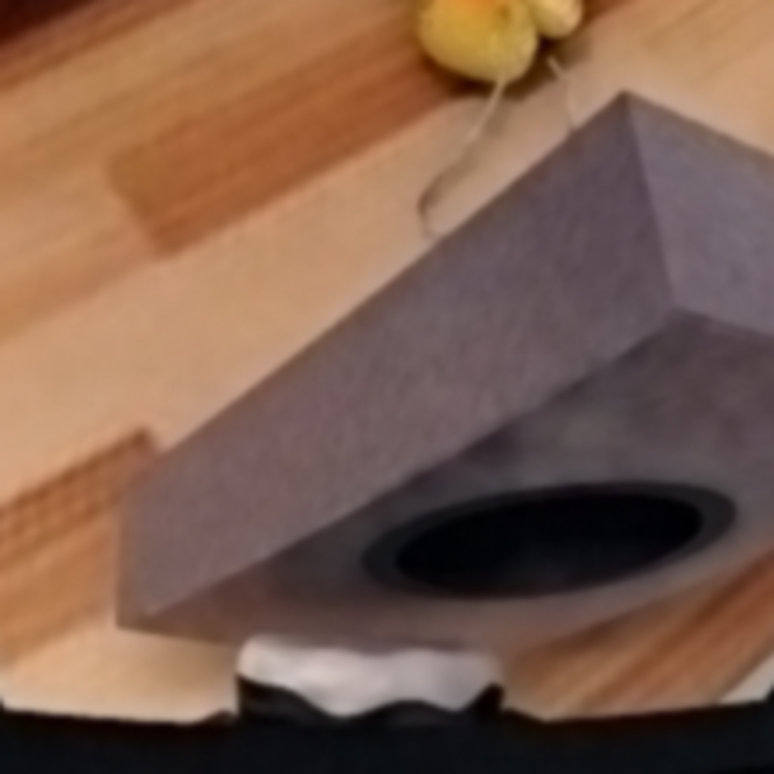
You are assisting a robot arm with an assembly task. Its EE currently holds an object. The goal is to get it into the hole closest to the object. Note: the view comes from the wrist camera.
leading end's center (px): (369, 638)
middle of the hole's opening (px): (550, 548)
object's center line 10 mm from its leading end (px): (366, 713)
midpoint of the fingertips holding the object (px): (358, 738)
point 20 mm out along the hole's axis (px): (569, 703)
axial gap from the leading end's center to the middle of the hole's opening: 6.6 mm
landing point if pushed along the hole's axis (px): (367, 591)
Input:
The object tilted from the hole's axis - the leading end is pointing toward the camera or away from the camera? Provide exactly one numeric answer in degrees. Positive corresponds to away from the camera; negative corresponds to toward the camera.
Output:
-15
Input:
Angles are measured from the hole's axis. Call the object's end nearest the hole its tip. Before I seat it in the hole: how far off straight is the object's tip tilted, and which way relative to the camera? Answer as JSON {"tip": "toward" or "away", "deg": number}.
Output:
{"tip": "toward", "deg": 15}
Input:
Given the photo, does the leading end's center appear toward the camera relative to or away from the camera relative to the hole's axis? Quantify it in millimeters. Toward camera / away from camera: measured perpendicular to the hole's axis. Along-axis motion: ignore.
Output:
away, 11.1 mm
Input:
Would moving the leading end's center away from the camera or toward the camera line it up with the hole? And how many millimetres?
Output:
toward, 11.1 mm
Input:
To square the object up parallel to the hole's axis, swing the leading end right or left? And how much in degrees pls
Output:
left, 7°
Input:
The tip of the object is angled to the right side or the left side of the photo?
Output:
It is angled to the right side.
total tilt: 17°
